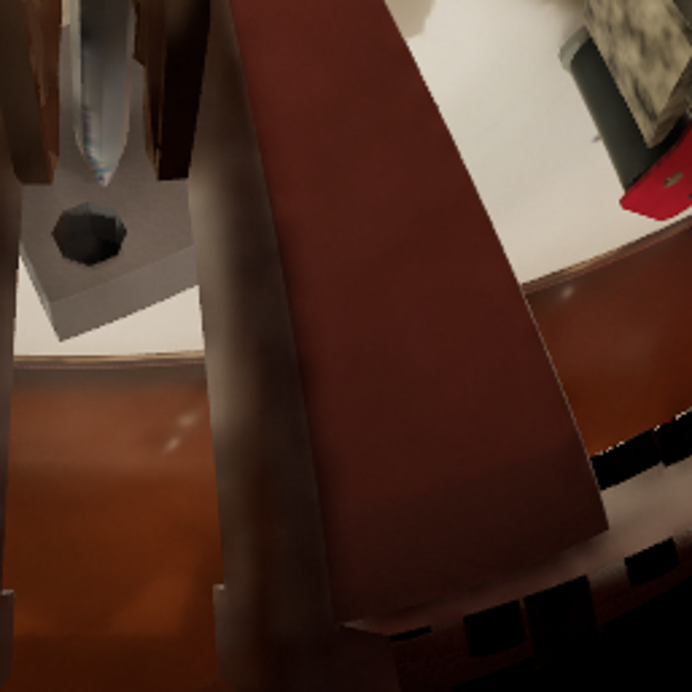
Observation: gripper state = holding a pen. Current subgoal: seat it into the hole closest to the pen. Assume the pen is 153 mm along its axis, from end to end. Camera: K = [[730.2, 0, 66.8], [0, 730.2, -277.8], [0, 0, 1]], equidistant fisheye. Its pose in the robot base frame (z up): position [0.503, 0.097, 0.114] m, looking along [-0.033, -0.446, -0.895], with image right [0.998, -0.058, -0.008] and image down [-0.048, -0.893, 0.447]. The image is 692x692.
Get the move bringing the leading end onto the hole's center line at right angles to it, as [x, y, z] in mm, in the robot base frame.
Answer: [-2.5, 0.0, 8.7]

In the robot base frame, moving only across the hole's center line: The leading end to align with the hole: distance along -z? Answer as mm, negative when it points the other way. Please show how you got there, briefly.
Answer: Move right ≈ -2.8 mm, along [1.00, 0.00, -0.04]
Move to the far side ≈ -8.6 mm, along [-0.04, 0.00, -1.00]
z: -2.8 × -0.04 + -8.6 × -1.0 = 8.7 mm
=> -8.7

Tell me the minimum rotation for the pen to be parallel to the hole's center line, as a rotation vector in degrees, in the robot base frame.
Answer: [0, 0, 0]

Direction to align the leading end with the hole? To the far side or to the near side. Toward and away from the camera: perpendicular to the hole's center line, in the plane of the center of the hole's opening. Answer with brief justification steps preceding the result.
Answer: Leading end at (104, 183), hole at (89, 233)
Gap along the axis ≈ 1.0 mm
Pushed straight in, it lands at (104, 186)
Its miss has a component of 45.6 px to the far side
Scale that way ≈ 5.29 px/mm
Offset = 45.6 / 5.29 = 8.6 mm
=> near side

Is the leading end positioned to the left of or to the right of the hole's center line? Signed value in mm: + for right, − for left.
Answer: 2.8

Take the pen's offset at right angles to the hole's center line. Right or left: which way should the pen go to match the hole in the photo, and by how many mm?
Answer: Left, 2.8 mm

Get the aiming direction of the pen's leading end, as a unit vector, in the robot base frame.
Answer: [0.00, -1.00, 0.01]

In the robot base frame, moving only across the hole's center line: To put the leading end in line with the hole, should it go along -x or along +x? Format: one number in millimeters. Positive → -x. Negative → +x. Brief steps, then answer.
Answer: Move right ≈ -2.8 mm, along [1.00, 0.00, -0.04]
Move to the far side ≈ -8.6 mm, along [-0.04, 0.00, -1.00]
x: -2.8 × 1.0 + -8.6 × -0.04 = -2.5 mm
=> 2.5

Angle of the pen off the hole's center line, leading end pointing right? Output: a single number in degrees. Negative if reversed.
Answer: 0
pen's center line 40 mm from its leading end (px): (98, 36)
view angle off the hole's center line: 23°
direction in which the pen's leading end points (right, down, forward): [0.05, 0.90, 0.44]
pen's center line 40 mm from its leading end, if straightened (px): (96, 38)
